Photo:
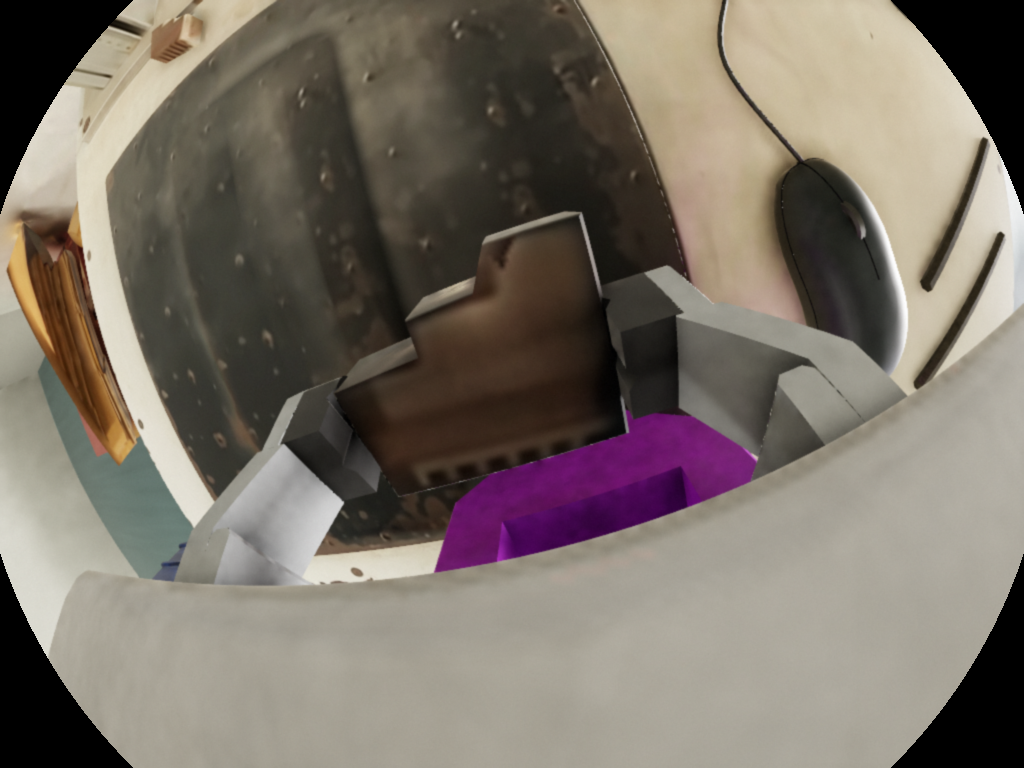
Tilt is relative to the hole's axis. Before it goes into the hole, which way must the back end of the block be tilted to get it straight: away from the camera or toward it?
The back end must be tilted 9.1° away from the camera.
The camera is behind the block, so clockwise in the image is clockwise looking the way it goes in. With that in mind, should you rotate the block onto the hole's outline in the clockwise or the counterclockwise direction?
Rotate it in the clockwise direction.
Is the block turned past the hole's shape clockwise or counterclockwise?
counterclockwise
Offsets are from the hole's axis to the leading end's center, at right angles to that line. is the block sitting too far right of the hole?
no
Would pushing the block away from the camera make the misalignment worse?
No
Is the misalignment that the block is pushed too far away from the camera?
No
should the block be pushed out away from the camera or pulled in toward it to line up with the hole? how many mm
pushed out away from the camera, 1 mm
